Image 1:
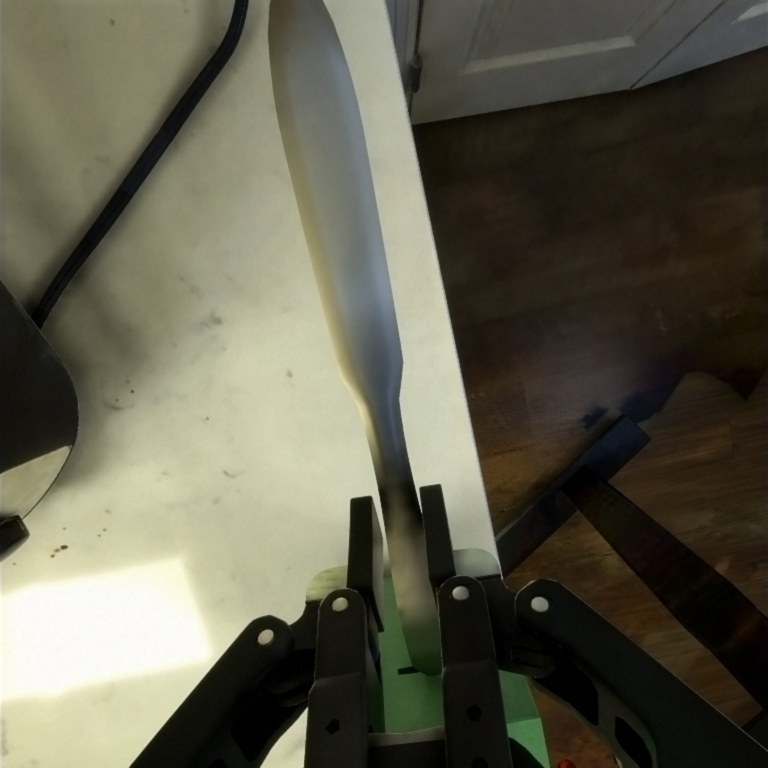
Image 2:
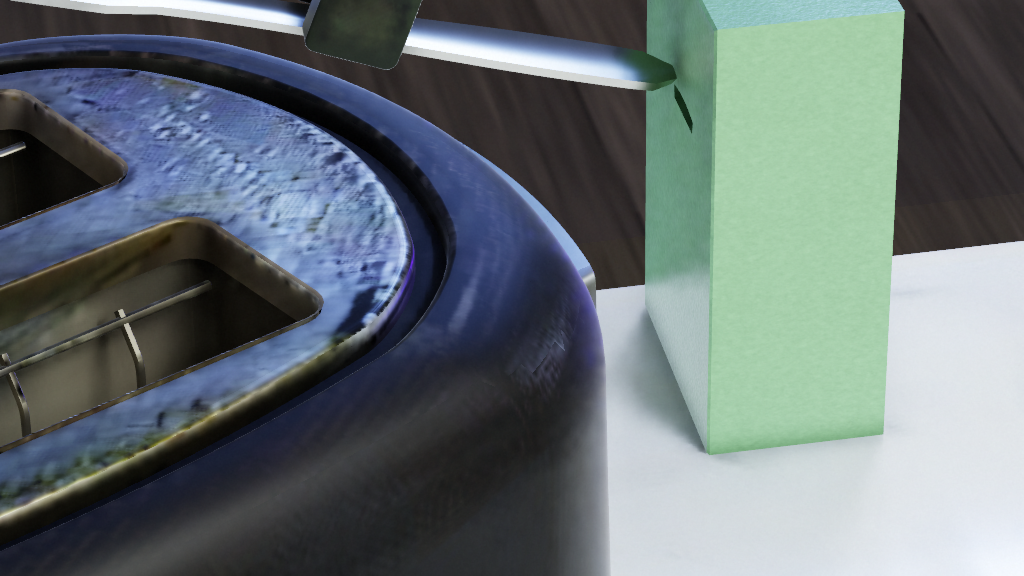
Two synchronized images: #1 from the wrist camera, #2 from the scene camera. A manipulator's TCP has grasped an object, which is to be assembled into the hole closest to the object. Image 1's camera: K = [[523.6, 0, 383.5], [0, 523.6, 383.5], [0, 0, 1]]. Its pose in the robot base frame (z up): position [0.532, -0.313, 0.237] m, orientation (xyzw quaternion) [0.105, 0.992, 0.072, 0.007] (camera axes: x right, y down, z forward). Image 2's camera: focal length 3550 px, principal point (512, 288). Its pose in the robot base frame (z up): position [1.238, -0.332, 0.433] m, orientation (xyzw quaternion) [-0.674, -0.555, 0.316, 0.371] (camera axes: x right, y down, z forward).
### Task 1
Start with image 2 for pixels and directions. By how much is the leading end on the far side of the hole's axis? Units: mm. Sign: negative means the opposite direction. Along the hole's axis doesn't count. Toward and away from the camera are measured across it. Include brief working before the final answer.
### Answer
Image 2: leading end at (673, 73), hole at (683, 107)
Image 1: leading end at (434, 673), hole at (419, 668)
Let g be the gap along the axis, d the offset away from image 2's camera, and s the offset downward in image 2
s ≈ -7.8 mm
In image 2 it looks 1.5 mm out along the axis: 0.98 g + 0.2 d = 1.5
In image 1 it looks 5.6 mm across the axis (right is positive): 0.91 d - 0.41 s = 5.6
Solving: g = 1.0 mm, d = 2.6 mm
Final answer: +2.6
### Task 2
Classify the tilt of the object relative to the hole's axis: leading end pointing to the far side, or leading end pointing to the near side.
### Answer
far side
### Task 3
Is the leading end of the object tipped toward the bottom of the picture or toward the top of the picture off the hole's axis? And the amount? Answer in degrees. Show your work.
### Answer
Leading end at (673, 73)
50 mm back along its center line: (462, 42)
If it were straight, that would be at (457, 95)
The difference has a component of 52.5 px toward the top of the picture
At about 4.45 px/mm, that's 52.5 / 4.45 = 11.8 mm
Its back end leans asin(11.8 / 50) = 14° that way, so its leading end points toward the bottom of the picture
Final answer: down, 14 degrees
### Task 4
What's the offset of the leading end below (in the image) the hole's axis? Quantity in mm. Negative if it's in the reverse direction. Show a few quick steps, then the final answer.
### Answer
Leading end at (673, 73), hole at (683, 107)
Gap along the axis ≈ 1.0 mm
Pushed straight in, it lands at (677, 73)
Its miss has a component of 34.3 px toward the top of the picture
Scale that way ≈ 4.4 px/mm
Offset = 34.3 / 4.4 = 7.8 mm
Final answer: -7.8
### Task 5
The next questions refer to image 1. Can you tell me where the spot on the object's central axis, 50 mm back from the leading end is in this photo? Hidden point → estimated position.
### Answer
(414, 576)
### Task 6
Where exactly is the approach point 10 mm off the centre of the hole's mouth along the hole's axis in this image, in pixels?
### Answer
(414, 646)
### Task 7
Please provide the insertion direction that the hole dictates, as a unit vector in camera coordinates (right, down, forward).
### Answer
[0.21, 0.97, 0.14]
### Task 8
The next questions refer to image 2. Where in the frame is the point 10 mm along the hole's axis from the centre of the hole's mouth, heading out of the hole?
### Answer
(640, 111)
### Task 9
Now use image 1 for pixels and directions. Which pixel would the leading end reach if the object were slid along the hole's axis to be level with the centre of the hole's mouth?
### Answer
(435, 675)
